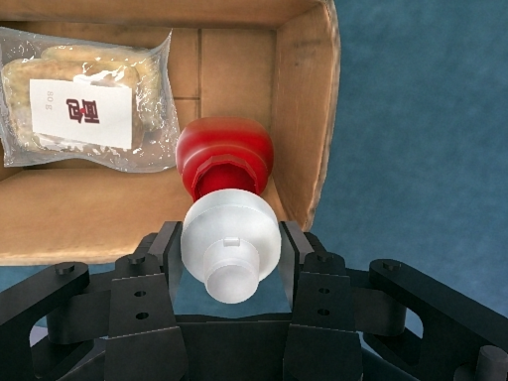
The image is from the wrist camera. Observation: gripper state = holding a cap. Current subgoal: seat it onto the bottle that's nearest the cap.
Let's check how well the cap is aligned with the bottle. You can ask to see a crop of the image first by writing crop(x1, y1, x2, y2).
crop(100, 130, 300, 330)
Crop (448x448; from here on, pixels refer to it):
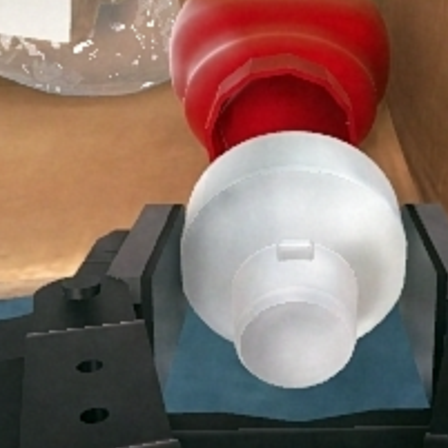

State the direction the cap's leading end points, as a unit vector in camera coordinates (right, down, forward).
[-0.06, -0.45, 0.89]

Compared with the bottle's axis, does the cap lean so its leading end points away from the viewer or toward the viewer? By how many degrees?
Toward, 6.9 degrees

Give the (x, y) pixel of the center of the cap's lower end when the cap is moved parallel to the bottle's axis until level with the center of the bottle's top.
(291, 160)

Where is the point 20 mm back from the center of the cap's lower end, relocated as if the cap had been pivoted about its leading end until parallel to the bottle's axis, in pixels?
(295, 274)

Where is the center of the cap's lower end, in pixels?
(293, 224)

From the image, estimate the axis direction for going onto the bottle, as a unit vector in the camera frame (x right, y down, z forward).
[-0.07, -0.34, 0.94]

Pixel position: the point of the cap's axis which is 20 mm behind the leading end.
(294, 286)

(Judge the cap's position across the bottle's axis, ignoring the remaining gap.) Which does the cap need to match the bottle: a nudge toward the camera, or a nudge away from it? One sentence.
It needs a nudge toward the camera.

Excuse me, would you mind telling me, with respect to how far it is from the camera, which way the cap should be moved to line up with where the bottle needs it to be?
Nearer the camera

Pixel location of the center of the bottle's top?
(281, 141)
